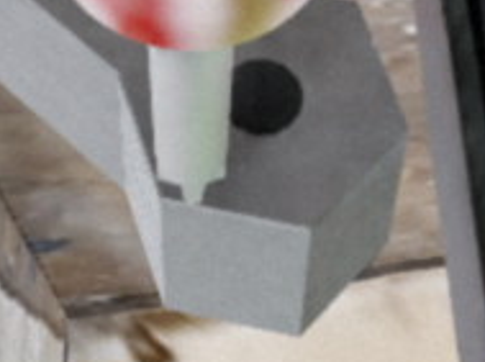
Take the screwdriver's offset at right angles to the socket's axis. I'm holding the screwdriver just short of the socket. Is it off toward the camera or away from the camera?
It's off toward the camera.
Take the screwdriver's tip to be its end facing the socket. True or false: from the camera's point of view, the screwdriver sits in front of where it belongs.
True
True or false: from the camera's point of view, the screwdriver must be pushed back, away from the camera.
True
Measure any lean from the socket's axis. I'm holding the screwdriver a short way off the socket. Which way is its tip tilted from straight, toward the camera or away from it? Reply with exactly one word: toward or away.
away
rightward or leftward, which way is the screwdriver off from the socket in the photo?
leftward
